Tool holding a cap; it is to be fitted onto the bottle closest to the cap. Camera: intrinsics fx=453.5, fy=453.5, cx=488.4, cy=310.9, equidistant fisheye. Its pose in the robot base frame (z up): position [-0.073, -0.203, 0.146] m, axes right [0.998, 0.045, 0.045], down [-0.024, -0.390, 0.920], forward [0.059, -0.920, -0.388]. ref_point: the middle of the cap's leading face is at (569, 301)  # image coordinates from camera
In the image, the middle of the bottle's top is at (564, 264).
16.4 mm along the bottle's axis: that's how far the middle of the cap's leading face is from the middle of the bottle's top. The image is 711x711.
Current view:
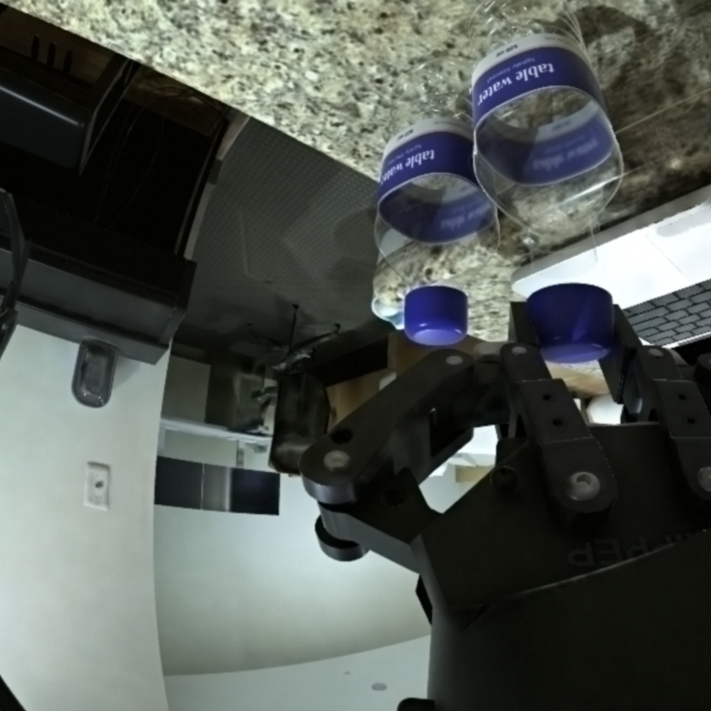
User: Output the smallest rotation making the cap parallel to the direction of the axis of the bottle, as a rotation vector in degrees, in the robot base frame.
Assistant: [0, 4, 0]
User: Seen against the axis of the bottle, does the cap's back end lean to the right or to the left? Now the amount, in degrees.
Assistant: Left, 4 deg
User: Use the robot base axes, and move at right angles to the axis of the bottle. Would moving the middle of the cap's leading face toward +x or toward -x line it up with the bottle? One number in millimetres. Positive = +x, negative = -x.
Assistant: 0.5
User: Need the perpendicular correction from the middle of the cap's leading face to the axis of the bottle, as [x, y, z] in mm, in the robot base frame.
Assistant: [0.5, -2.0, 0.0]
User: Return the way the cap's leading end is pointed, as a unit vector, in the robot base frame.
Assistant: [0.07, 0.01, -1.00]
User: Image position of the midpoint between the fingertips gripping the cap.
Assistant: (563, 325)
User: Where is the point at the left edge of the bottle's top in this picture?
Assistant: (531, 268)
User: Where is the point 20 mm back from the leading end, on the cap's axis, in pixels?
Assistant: (571, 354)
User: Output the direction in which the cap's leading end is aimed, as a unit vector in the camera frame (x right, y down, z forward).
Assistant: [0.03, -0.92, 0.38]
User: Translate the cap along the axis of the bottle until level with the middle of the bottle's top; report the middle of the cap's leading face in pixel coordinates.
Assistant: (564, 261)
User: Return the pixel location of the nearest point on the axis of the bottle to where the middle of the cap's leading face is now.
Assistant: (569, 303)
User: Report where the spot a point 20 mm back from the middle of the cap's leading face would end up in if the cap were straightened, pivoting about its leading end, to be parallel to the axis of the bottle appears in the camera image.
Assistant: (575, 354)
